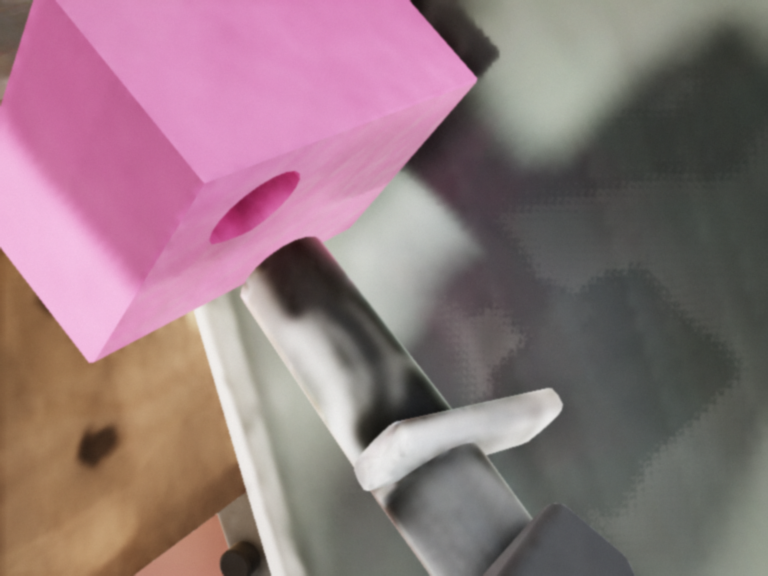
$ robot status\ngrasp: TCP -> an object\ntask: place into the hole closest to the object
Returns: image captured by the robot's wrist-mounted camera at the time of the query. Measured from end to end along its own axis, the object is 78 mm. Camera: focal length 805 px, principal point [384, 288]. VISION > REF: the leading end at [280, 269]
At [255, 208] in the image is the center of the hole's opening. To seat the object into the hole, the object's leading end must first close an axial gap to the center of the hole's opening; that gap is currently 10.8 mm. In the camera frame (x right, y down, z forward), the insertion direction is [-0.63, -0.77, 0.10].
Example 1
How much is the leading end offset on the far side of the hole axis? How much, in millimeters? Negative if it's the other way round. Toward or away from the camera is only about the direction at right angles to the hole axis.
0
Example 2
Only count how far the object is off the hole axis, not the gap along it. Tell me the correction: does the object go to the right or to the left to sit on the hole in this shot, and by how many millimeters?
To the right, 3 millimeters
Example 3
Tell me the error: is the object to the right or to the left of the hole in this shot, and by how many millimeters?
To the left, 3 millimeters
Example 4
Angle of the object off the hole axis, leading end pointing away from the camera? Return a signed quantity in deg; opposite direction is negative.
12
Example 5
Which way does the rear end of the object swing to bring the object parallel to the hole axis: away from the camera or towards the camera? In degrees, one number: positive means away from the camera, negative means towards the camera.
12
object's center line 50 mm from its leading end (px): [467, 522]
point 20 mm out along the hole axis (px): [330, 300]
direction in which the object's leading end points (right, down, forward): [-0.59, -0.75, 0.31]
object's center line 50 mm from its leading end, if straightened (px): [476, 509]
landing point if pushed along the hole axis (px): [240, 219]
